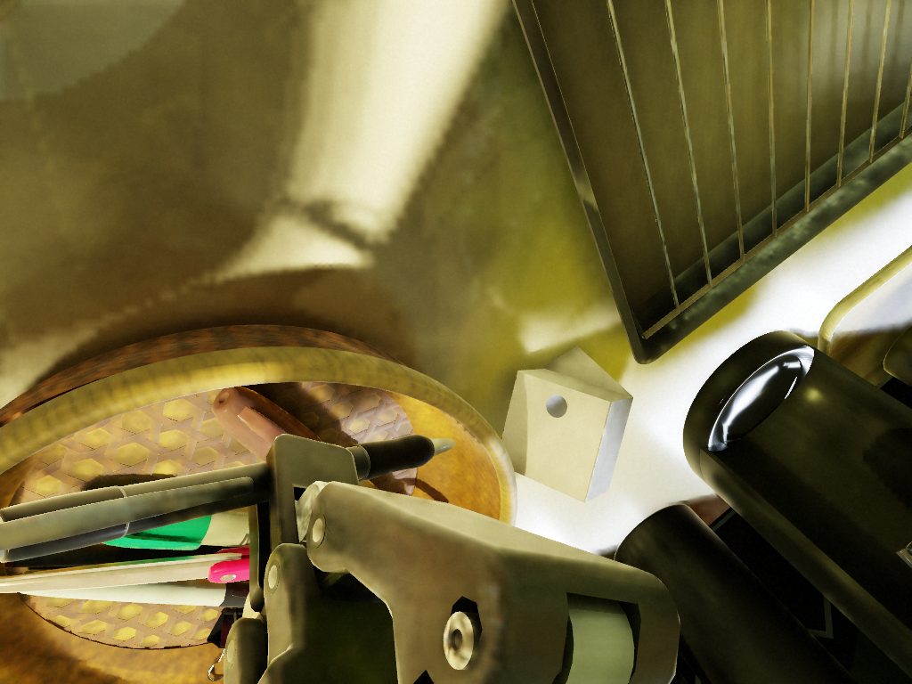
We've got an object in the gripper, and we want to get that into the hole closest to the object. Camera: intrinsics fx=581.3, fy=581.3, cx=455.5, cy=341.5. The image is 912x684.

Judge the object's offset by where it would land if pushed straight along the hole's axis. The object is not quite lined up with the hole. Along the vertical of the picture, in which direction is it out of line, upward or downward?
Downward

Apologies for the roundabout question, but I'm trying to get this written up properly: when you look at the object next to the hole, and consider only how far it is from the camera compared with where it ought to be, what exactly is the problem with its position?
It's too close to the camera
